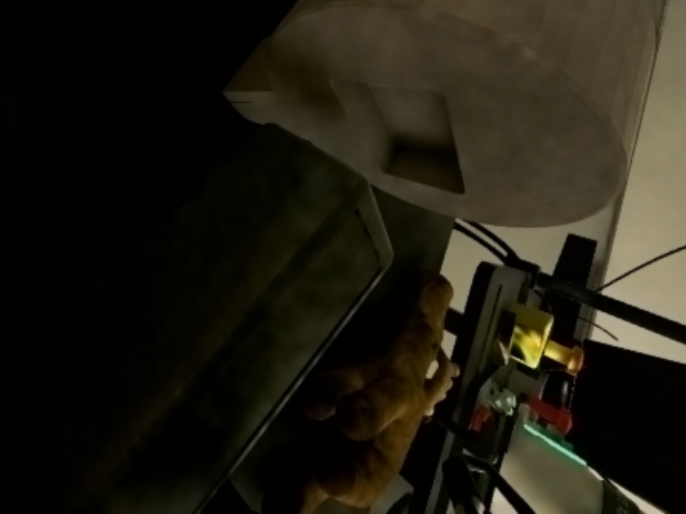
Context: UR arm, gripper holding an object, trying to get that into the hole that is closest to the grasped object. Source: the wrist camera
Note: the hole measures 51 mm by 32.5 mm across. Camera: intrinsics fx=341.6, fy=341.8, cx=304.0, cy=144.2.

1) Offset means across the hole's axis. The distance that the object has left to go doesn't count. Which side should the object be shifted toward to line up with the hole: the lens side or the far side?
the far side
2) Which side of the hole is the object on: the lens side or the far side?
the lens side
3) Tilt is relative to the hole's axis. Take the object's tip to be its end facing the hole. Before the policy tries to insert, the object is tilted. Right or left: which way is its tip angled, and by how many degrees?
Right, 11 degrees
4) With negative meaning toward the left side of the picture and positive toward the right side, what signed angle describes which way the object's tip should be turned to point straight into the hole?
-11°
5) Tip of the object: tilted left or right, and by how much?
Right by 11°
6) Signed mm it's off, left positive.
8.7 mm
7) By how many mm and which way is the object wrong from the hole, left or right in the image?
8.7 mm left
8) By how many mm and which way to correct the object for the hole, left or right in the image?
8.7 mm right
